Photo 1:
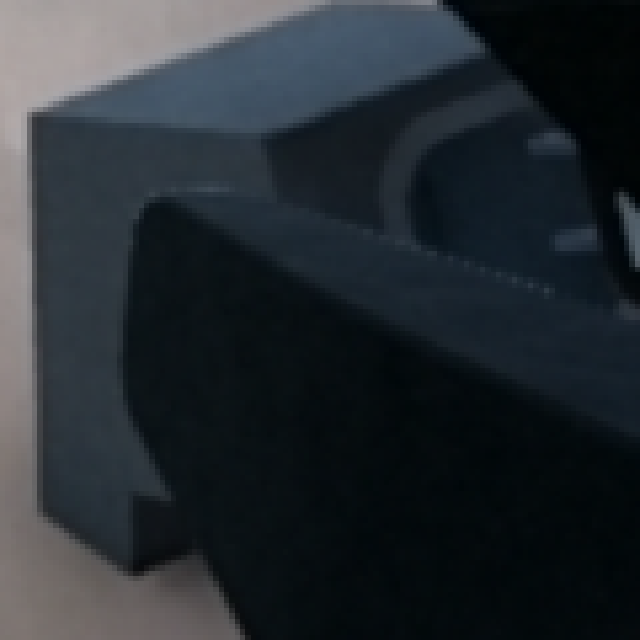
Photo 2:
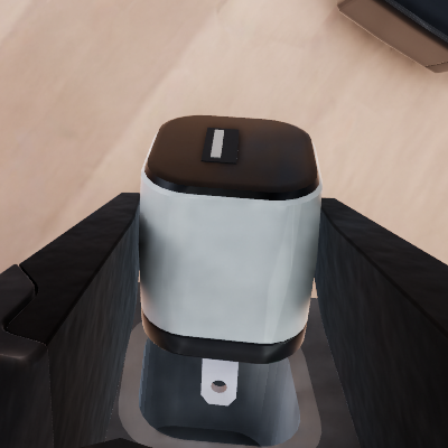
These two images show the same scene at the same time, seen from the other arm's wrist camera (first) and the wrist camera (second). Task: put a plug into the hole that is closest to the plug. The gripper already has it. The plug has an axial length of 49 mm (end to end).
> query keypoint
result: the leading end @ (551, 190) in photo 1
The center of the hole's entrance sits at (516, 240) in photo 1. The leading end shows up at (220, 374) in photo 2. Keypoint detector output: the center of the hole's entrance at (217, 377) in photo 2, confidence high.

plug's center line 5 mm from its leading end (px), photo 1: (585, 190)
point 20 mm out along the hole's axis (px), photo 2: (228, 295)
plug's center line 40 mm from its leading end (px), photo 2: (230, 193)
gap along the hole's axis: 7.1 mm
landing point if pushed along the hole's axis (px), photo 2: (216, 404)
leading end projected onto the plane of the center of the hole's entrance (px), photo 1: (505, 185)
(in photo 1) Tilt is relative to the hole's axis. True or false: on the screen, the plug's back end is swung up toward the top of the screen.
True
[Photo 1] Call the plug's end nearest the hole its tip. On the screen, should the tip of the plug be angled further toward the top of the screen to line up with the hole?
Yes
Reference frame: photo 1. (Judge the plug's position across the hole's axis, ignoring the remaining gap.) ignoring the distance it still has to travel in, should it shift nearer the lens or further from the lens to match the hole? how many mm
further from the lens, 2.4 mm
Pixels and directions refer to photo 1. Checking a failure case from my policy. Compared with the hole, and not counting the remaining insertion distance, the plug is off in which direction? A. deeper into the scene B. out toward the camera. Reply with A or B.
B
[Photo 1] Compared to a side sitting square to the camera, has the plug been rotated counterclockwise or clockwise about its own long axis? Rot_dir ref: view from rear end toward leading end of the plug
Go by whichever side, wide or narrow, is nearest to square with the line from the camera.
counterclockwise
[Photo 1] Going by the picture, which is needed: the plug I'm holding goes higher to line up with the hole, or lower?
lower
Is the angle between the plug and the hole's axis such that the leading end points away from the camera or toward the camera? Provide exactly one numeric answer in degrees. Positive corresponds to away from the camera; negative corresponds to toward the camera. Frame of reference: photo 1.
-2
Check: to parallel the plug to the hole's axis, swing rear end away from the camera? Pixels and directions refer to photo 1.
no
